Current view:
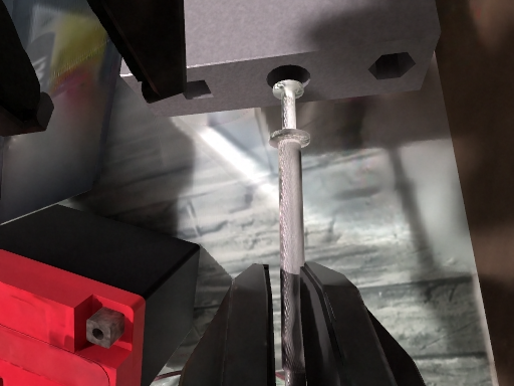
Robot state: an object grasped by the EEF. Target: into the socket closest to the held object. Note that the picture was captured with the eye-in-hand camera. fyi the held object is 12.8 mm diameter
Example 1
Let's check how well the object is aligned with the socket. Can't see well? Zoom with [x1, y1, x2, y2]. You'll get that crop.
[160, 20, 360, 220]
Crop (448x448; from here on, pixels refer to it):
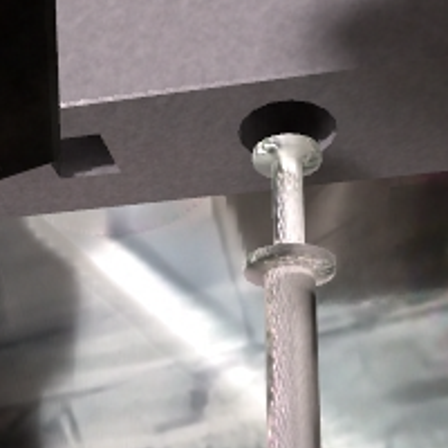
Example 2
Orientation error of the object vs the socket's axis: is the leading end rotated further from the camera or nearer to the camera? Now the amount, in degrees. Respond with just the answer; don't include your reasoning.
nearer, 4°
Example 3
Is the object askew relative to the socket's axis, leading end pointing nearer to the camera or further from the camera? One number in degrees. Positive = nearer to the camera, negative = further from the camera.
+4
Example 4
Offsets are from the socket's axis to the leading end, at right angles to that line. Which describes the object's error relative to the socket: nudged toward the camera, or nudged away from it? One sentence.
It's nudged away from the camera.
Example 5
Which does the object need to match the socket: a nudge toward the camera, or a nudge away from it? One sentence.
It needs a nudge toward the camera.
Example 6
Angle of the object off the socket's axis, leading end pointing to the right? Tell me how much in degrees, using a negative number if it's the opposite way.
0
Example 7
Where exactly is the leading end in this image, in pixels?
(286, 152)
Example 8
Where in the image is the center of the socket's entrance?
(287, 132)
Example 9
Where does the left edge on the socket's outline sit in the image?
(238, 135)
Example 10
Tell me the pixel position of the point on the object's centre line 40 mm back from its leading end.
(293, 422)
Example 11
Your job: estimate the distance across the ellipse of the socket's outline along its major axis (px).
98 px
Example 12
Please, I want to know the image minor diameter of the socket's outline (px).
60 px
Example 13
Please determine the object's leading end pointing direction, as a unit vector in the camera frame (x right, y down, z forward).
[0.00, -0.96, 0.26]
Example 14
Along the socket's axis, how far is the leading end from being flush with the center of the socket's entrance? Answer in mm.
1.1 mm
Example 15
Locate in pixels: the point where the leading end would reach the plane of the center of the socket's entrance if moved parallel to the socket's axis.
(286, 146)
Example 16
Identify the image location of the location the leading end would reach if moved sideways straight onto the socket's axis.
(287, 139)
